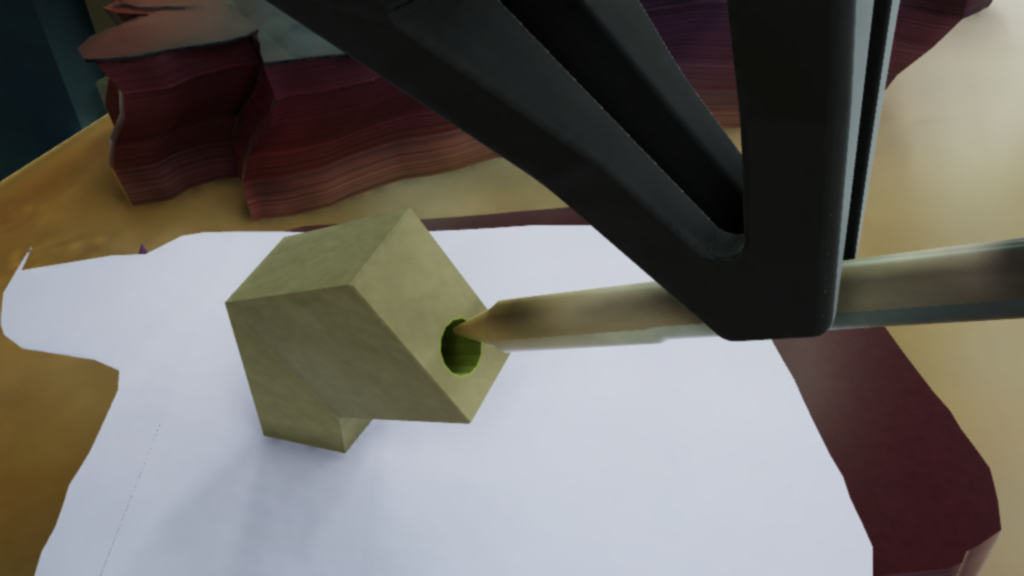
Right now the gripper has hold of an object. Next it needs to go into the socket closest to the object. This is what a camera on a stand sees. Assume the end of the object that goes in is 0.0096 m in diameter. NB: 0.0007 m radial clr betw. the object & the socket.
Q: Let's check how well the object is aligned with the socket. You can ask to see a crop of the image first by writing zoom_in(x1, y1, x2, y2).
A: zoom_in(380, 240, 590, 450)
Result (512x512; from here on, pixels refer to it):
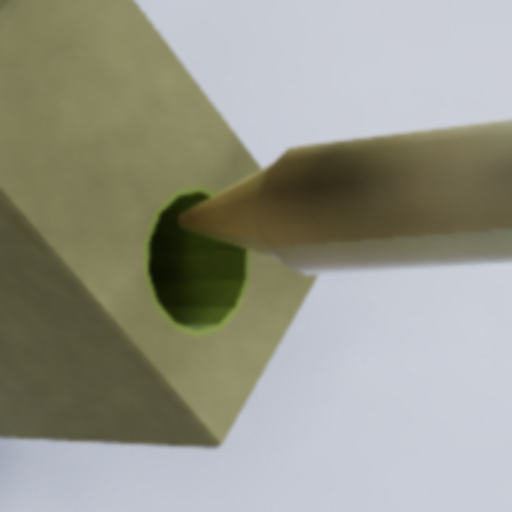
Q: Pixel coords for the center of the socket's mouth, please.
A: (198, 260)
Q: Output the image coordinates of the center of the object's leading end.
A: (183, 220)
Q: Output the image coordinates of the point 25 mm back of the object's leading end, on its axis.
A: (430, 197)
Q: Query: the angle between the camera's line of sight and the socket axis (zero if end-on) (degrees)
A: 45 degrees
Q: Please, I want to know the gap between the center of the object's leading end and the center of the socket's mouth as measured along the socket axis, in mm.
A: 0.7 mm
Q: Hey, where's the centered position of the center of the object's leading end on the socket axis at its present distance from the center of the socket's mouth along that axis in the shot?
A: (205, 260)
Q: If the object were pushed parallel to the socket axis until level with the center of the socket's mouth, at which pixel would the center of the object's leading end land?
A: (176, 221)
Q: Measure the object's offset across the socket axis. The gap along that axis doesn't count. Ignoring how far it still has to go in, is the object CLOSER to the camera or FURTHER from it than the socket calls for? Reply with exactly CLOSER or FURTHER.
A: CLOSER
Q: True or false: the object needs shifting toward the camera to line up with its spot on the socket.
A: False
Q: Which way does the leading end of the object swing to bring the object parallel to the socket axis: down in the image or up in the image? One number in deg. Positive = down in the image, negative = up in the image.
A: -1
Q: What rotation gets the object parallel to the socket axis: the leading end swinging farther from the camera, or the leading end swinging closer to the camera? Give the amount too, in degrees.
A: closer, 1 degree
